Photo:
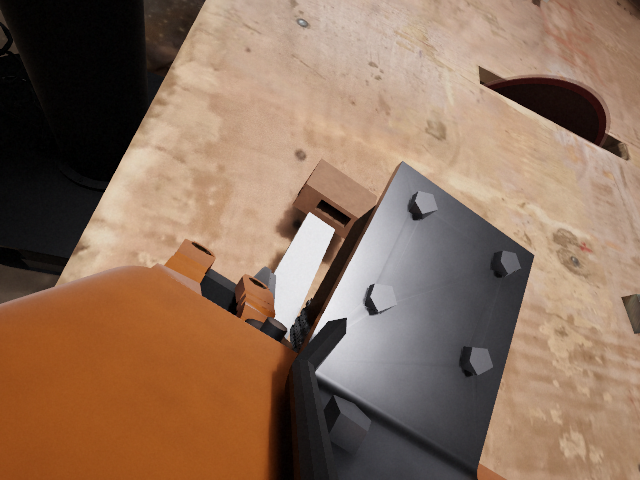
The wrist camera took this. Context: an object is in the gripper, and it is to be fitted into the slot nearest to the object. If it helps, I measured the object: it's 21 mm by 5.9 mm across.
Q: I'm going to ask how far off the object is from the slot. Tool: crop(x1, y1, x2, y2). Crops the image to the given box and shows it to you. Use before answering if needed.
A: crop(250, 170, 390, 310)
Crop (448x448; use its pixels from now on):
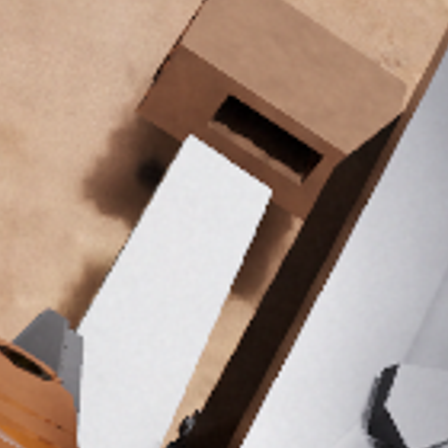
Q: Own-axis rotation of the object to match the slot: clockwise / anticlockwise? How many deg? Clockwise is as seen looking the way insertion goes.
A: anticlockwise, 1 degree
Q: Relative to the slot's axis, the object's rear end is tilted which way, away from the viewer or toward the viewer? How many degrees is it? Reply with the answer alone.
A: away, 3 degrees
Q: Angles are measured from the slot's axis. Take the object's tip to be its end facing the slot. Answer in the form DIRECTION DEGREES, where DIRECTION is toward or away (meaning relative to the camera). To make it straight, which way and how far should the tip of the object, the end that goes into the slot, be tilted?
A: away 3
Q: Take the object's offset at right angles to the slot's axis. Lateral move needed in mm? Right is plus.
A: 5.5 mm
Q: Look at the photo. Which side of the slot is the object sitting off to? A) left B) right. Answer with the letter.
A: A
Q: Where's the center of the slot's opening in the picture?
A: (265, 140)
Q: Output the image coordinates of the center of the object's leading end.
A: (224, 171)
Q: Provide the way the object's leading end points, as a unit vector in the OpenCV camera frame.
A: [0.28, -0.59, 0.76]
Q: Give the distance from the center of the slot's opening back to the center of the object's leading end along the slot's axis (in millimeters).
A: 15.5 mm
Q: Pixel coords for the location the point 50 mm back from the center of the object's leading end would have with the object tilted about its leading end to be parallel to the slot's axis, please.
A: (158, 319)
